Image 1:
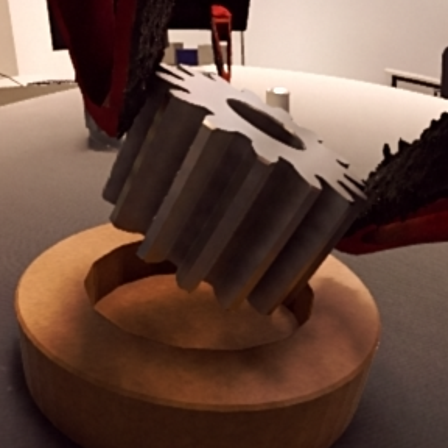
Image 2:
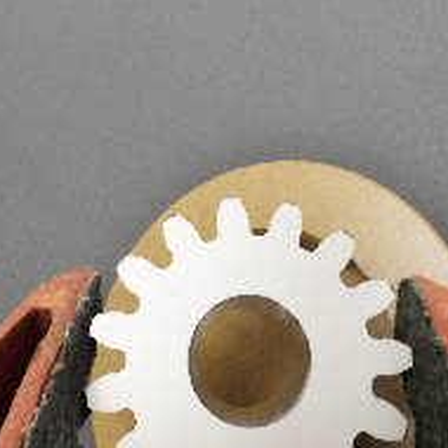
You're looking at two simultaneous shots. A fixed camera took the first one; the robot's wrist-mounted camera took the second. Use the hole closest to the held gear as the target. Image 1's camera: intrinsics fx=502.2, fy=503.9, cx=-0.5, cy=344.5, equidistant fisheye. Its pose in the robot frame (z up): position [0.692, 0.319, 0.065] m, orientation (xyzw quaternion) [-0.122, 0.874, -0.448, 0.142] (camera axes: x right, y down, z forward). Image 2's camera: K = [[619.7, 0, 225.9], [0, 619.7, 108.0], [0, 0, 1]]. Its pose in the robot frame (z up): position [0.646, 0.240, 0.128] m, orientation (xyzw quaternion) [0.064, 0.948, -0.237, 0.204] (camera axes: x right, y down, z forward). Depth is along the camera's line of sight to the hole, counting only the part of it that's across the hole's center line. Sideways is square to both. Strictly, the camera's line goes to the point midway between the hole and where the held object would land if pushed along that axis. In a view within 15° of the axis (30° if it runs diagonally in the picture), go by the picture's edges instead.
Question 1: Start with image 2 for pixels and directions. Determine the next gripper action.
Tilt the held gear's back end 26° further from the camera, pivoting on its leading end. Then push it straight in.
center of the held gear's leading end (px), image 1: (203, 233)
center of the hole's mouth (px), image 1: (200, 280)
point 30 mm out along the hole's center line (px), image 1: (204, 132)
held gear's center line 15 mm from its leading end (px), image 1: (240, 170)
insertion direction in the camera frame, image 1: [0.14, 0.82, 0.56]
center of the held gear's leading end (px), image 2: (241, 356)
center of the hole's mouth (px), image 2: (264, 357)
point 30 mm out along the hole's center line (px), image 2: (186, 336)
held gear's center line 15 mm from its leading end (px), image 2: (245, 357)
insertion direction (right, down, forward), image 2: [0.42, 0.42, 0.80]
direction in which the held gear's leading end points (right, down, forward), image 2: [-0.02, 0.36, 0.93]
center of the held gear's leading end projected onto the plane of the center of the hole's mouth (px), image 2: (265, 362)
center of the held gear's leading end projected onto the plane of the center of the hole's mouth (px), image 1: (200, 282)
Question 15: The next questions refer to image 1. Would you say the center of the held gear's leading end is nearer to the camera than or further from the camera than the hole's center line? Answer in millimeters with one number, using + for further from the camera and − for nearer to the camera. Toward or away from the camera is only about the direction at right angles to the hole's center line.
-0.8
